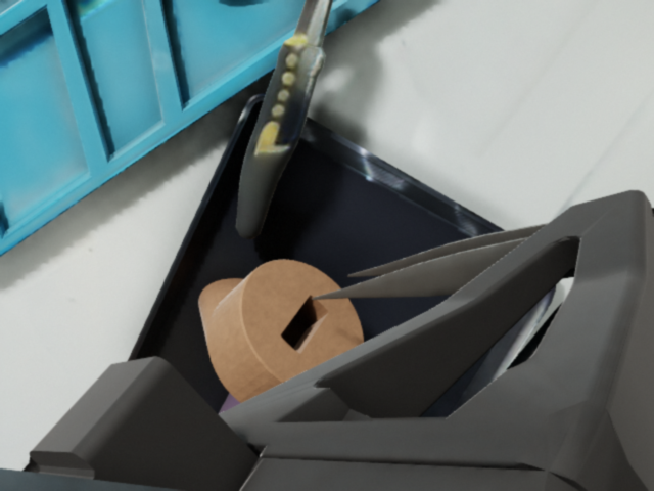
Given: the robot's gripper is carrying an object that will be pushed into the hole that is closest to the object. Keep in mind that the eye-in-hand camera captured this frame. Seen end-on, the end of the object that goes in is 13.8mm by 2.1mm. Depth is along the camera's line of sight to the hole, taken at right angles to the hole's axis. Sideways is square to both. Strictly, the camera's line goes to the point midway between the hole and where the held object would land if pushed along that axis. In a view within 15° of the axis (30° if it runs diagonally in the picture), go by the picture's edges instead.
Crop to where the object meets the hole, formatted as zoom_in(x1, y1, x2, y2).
zoom_in(180, 150, 470, 440)
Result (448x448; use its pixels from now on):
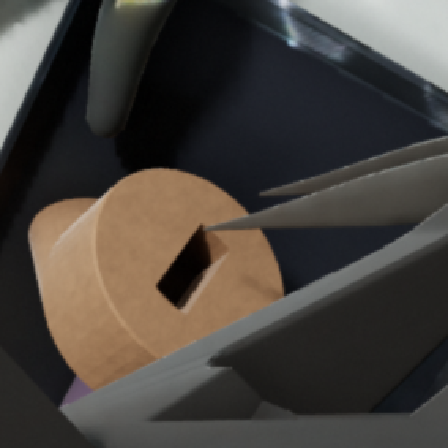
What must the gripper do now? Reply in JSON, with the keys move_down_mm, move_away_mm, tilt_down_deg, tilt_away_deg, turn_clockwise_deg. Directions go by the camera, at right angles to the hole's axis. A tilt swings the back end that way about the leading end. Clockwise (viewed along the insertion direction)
{"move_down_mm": 3.5, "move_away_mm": -4.3, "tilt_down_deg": -17, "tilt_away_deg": 15, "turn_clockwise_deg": -15}
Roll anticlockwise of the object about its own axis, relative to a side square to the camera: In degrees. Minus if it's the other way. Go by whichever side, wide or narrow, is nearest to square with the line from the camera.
18.8
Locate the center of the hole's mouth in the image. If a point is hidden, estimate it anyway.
[194, 267]
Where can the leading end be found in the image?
[232, 211]
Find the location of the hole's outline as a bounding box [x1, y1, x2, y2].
[154, 222, 230, 316]
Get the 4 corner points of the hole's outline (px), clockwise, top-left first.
[202, 222], [230, 249], [185, 316], [154, 287]
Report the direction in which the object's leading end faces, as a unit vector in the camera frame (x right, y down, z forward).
[-0.57, 0.14, 0.81]
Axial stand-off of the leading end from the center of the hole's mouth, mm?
12 mm
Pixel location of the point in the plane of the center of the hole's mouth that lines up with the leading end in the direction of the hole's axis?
[195, 241]
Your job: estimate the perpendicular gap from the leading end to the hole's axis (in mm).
6
